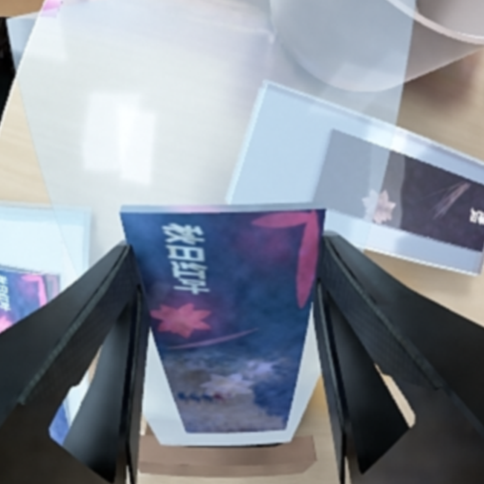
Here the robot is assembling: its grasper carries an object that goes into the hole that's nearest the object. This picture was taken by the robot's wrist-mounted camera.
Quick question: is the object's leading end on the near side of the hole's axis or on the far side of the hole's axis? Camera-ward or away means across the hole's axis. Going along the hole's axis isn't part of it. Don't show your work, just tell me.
Near side
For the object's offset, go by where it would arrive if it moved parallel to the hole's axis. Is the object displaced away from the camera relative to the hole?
No
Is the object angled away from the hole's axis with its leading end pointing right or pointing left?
Right
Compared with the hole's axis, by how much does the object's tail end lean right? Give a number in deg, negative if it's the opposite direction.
-6
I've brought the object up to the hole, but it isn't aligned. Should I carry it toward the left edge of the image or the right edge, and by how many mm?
The left edge, 2 mm
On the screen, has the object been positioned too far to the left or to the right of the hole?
It has been positioned too far to the right.
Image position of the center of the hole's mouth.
(222, 445)
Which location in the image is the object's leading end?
(225, 445)
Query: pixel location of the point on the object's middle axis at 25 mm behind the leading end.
(224, 431)
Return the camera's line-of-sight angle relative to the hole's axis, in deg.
18
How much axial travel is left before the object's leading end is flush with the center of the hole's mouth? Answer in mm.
Hard to tell at this size: probably 15 to 41 mm. A closer look would settle it.
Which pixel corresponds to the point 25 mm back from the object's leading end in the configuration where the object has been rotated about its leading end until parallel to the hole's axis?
(230, 432)
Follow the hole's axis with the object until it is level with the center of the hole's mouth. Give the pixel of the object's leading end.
(222, 453)
